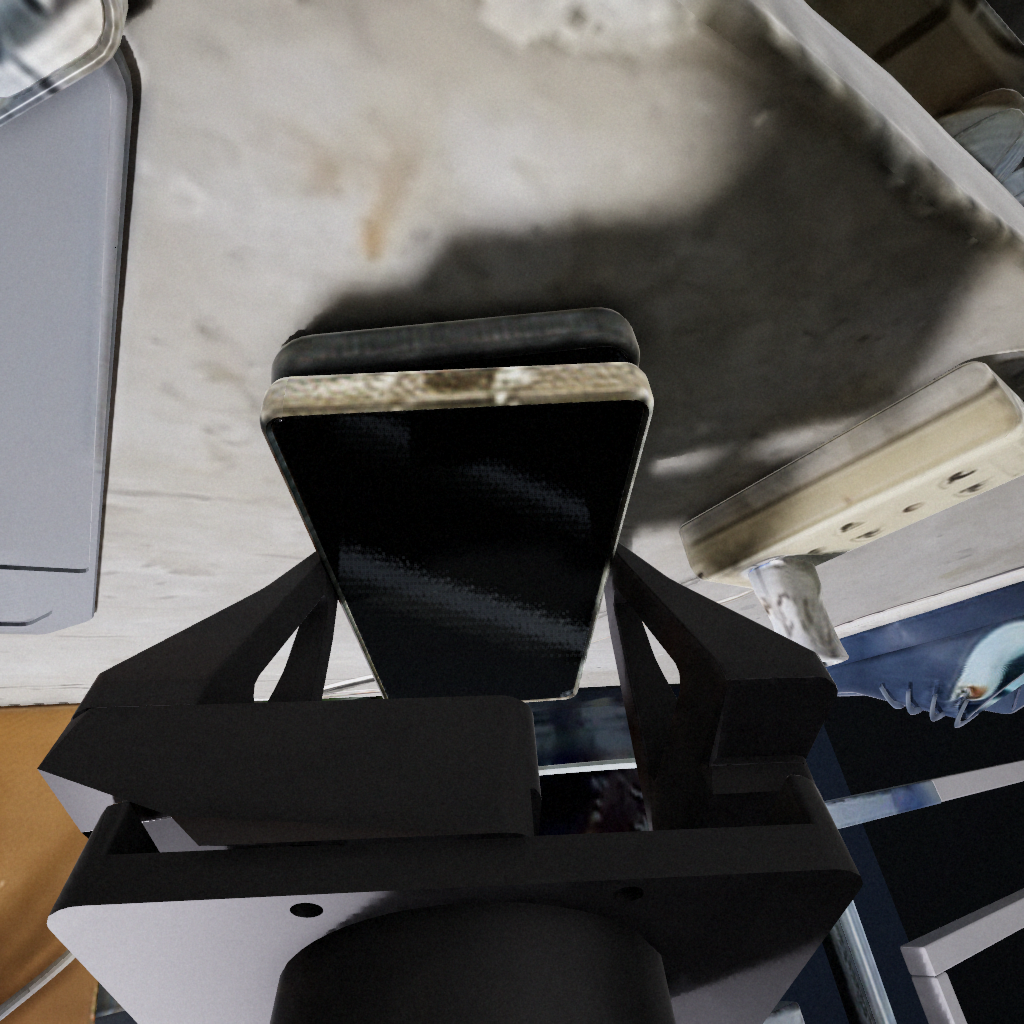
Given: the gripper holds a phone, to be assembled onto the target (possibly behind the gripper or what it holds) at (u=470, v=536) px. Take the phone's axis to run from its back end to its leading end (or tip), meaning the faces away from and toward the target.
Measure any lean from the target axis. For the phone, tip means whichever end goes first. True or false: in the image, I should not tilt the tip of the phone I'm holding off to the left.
False

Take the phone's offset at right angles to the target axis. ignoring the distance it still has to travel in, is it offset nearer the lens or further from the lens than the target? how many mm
nearer the lens, 4.8 mm

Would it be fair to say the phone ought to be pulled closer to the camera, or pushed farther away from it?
pushed

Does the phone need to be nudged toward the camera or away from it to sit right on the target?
Away from it

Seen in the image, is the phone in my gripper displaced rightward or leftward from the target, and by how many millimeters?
Leftward, 0.8 mm

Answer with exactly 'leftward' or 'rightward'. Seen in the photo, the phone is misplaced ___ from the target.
leftward

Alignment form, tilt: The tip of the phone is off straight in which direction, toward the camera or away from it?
The tip is off straight by 8° away from the camera.
